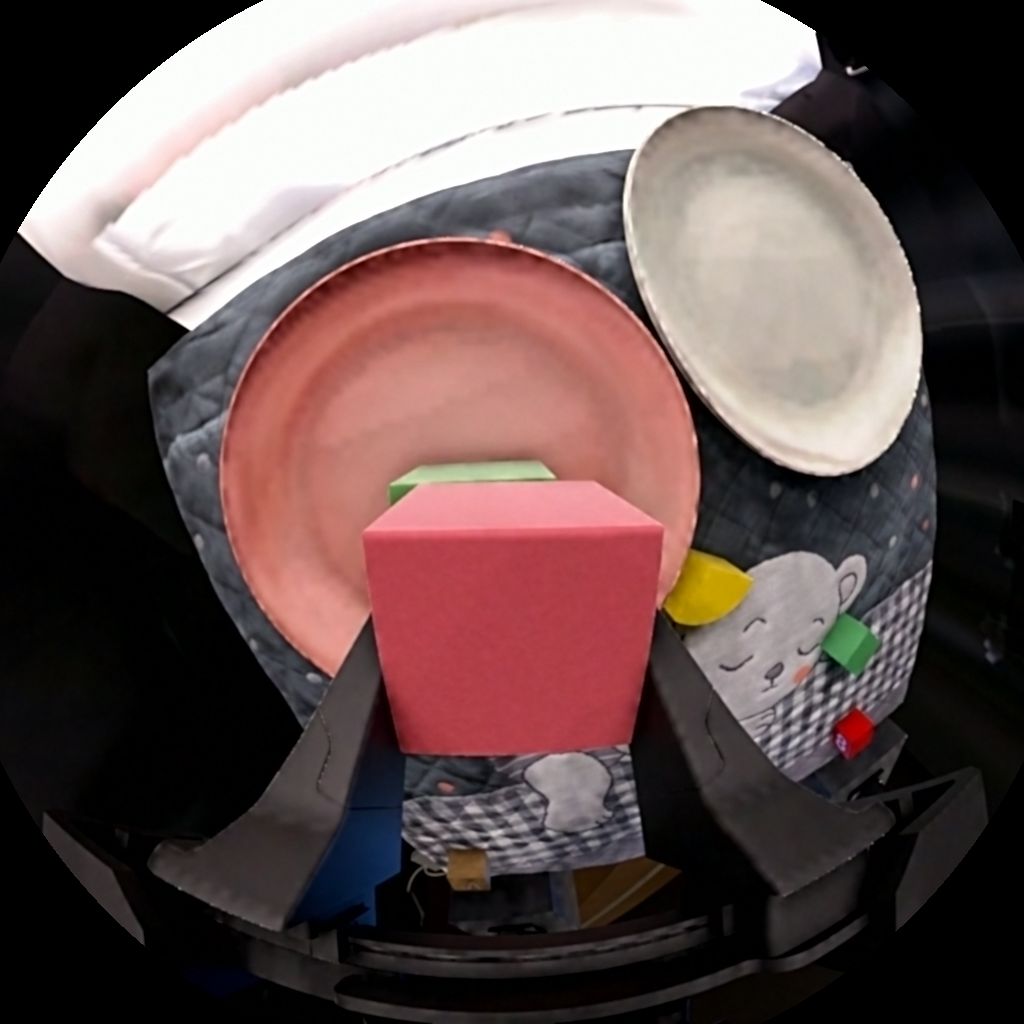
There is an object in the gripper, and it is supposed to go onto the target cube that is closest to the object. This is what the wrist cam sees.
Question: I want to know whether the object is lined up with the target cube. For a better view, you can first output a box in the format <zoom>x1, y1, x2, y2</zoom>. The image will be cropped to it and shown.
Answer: <zoom>260, 330, 650, 720</zoom>
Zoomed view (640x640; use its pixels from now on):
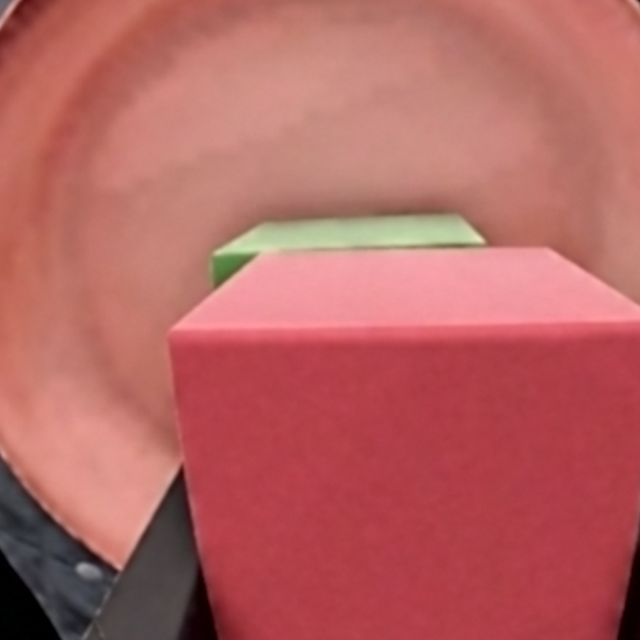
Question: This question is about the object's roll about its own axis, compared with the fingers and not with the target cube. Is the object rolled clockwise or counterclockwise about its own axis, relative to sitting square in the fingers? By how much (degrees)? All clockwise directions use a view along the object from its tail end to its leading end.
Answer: 1° clockwise
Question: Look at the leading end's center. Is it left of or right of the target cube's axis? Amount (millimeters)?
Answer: 10 mm right
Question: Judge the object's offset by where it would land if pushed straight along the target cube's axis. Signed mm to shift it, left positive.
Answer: 10 mm
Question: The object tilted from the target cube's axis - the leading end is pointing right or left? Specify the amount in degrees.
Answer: 0°
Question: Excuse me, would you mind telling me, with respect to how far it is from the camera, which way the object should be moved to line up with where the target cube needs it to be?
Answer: Farther from the camera
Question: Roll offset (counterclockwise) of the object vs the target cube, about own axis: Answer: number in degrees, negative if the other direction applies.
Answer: -1
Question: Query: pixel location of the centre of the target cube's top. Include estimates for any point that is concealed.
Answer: (353, 382)
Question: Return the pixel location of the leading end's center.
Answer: (407, 387)
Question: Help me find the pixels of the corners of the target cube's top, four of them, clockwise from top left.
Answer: (206, 253), (489, 241), (489, 493), (239, 500)
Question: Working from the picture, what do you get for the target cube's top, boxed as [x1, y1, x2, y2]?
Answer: [206, 241, 489, 500]
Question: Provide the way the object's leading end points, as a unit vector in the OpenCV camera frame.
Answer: [-0.04, -0.23, 0.97]
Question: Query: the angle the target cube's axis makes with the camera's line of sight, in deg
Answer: 21
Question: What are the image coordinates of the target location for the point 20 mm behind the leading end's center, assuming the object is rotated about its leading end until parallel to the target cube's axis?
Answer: (410, 435)
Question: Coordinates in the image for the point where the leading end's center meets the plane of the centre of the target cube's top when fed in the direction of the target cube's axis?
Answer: (407, 380)
